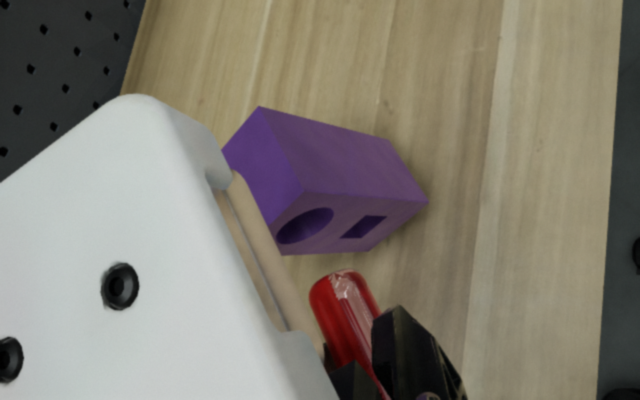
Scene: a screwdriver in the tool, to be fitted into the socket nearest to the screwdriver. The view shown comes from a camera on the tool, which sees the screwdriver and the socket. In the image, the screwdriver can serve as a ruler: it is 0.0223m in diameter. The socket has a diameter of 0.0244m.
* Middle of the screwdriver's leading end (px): [331, 278]
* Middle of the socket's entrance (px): [305, 226]
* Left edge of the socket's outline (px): [276, 241]
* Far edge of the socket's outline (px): [310, 236]
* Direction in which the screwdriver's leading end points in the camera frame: [-0.39, -0.81, 0.43]
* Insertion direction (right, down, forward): [-0.44, -0.80, 0.41]
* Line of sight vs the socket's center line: 68°
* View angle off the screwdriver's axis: 73°
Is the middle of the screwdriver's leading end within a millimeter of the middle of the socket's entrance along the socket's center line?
No
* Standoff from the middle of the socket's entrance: 22.8 mm
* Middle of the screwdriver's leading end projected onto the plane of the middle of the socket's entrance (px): [304, 226]
